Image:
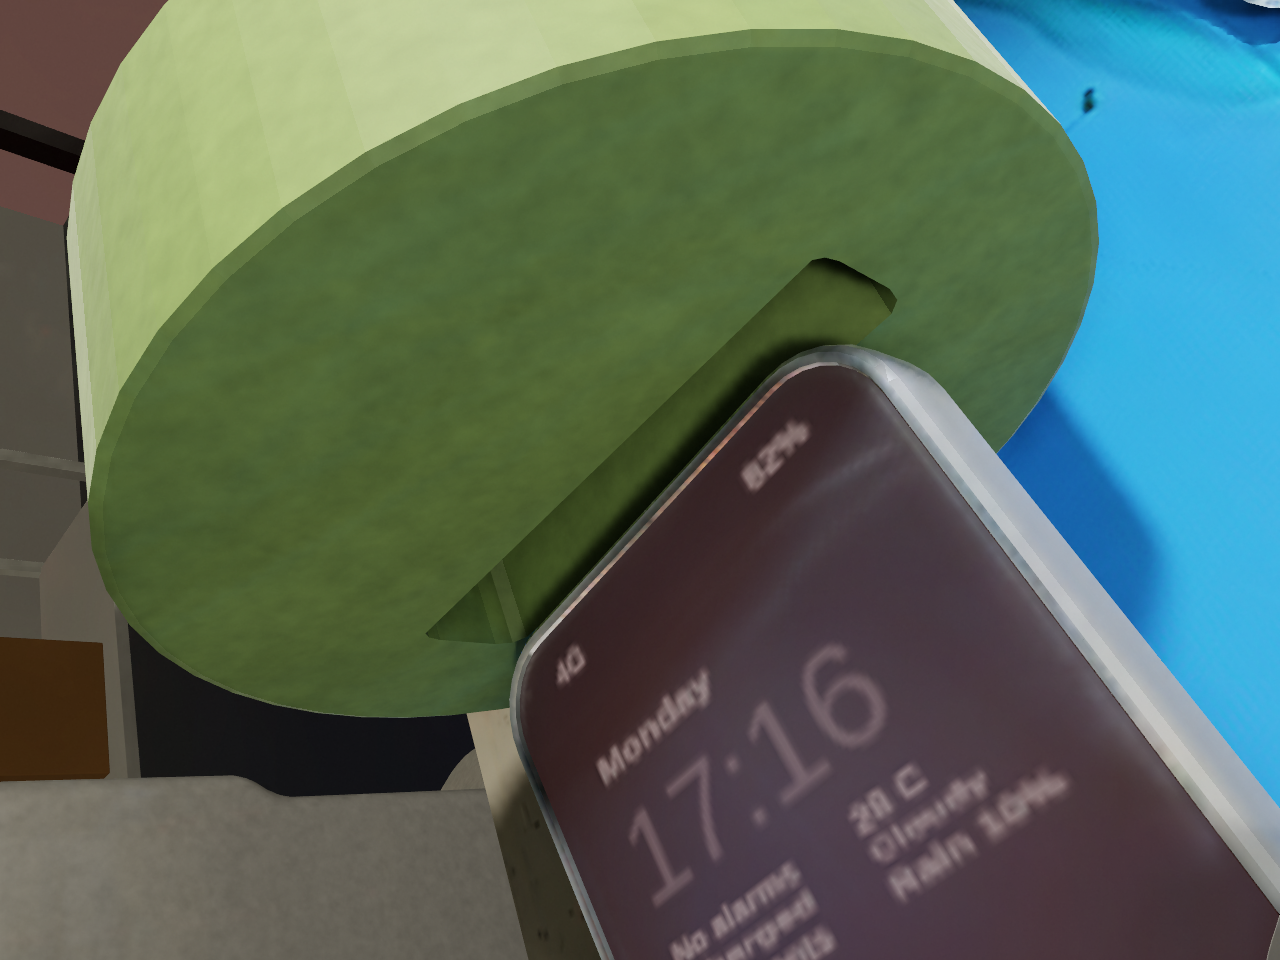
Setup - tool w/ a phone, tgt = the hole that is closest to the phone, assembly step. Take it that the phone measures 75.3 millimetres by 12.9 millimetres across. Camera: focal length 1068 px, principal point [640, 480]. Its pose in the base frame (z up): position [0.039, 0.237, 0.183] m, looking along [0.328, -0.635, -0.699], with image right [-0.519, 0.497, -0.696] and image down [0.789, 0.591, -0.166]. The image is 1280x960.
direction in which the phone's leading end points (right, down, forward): [-0.41, -0.75, 0.52]
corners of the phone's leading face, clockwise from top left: [793, 337], [853, 357], [572, 650], [507, 651]
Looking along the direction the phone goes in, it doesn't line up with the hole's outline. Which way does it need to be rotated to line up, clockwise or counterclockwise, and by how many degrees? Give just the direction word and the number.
clockwise 2
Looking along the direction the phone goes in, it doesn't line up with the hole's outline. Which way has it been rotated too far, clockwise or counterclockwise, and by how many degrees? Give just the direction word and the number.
counterclockwise 2
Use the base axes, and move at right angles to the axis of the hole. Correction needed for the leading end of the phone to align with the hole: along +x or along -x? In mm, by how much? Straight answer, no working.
1 mm +x
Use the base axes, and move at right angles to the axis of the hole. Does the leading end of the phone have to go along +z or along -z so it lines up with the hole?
+z
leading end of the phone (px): [667, 515]
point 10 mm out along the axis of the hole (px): [666, 547]
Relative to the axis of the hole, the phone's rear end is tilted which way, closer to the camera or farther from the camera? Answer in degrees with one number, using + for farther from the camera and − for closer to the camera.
0
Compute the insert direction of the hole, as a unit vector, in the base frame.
[-0.28, -0.96, 0.00]
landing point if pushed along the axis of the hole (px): [654, 484]
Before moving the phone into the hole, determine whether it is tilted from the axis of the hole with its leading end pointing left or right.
left
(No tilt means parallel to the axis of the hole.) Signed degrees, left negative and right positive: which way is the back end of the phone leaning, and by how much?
+5°
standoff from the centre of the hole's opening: 5 mm
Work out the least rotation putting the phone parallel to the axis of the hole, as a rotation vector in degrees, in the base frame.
[3, -1, -4]
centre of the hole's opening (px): [640, 484]
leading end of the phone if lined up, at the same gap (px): [653, 515]
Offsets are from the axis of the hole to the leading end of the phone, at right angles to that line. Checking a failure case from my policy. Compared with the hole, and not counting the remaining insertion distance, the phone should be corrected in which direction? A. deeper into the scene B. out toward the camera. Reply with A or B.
B
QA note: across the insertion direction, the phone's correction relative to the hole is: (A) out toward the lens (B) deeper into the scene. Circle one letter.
A
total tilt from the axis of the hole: 5 degrees
